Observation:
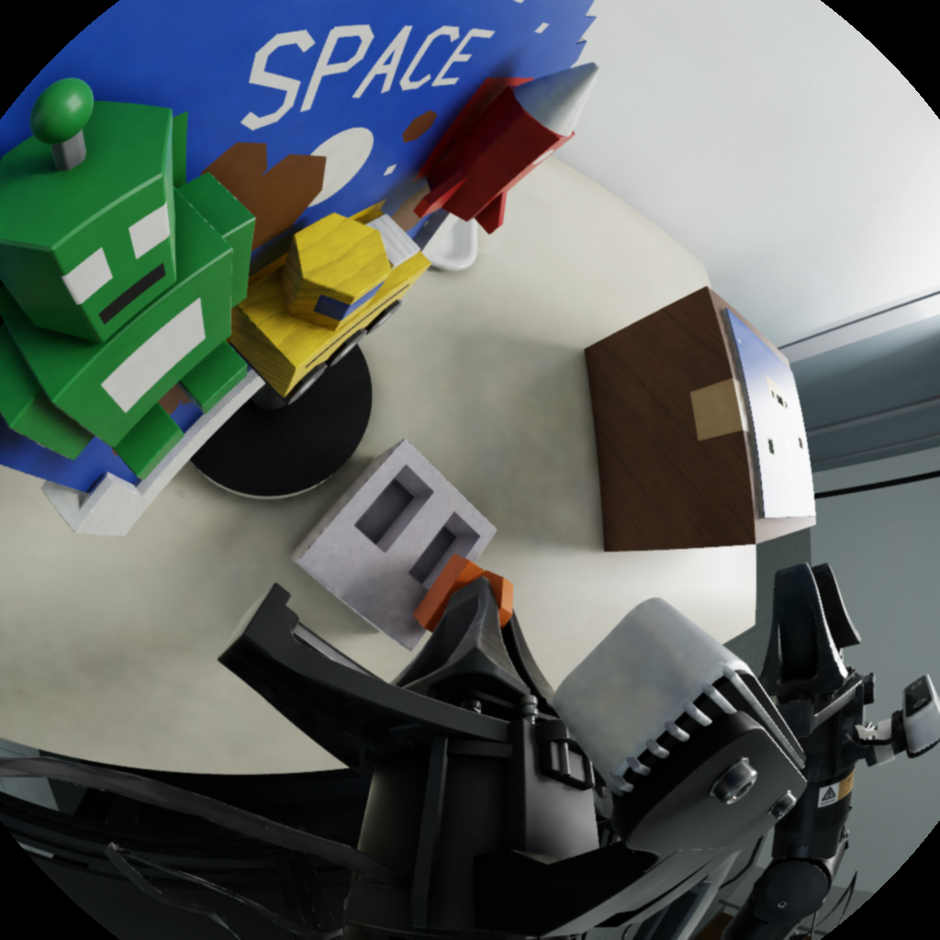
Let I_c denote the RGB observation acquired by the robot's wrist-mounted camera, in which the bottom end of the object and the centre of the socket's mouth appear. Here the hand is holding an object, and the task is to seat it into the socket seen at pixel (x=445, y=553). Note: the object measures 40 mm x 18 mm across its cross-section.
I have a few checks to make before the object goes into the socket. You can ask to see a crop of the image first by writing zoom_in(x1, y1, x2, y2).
zoom_in(280, 420, 550, 690)
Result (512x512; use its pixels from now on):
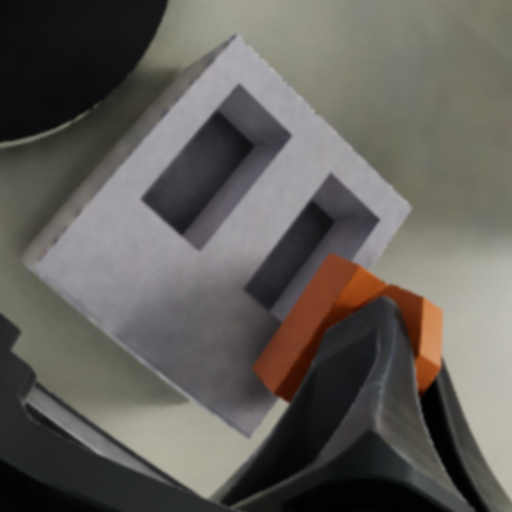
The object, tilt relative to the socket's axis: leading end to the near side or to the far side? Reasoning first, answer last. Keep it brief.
Leading end at [314, 326]
10 mm back along its center line: [327, 335]
If it were straight, that would be at [331, 330]
The difference has a component of 2.7 px to the near side
At about 3.26 px/mm, that's 2.7 / 3.26 = 0.8 mm
Its tail end leans asin(0.8 / 10) = 5° that way, so its leading end points to the far side
So: Far side
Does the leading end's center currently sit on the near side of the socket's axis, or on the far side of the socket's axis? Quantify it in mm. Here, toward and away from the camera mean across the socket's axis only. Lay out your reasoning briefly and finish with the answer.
Leading end at [314, 326], socket at [314, 253]
Gap along the axis ≈ 6.6 mm
Pushed straight in, it lands at [304, 324]
Its miss has a component of 0.3 px to the near side
Scale that way ≈ 3.08 px/mm
Offset = 0.3 / 3.08 = 0.1 mm
So: Near side, 0.1 mm
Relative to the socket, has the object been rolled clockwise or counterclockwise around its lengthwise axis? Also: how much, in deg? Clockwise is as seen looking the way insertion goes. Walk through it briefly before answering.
Across its leading end, its midline runs from [275, 384] to [353, 268]
Matched to the socket, that would run from [269, 379] to [359, 272]
So it's rolled about 7° counterclockwise
So: Counterclockwise, 7°
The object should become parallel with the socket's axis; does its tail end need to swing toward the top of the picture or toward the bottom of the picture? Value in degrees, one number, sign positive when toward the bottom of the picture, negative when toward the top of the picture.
-9
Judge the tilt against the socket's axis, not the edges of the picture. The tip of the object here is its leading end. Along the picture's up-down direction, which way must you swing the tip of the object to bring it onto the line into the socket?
Downward
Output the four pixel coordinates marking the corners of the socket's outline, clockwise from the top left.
[330, 172], [380, 219], [298, 335], [242, 289]
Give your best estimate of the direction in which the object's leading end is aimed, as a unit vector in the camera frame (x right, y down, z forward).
[-0.40, 0.03, 0.92]
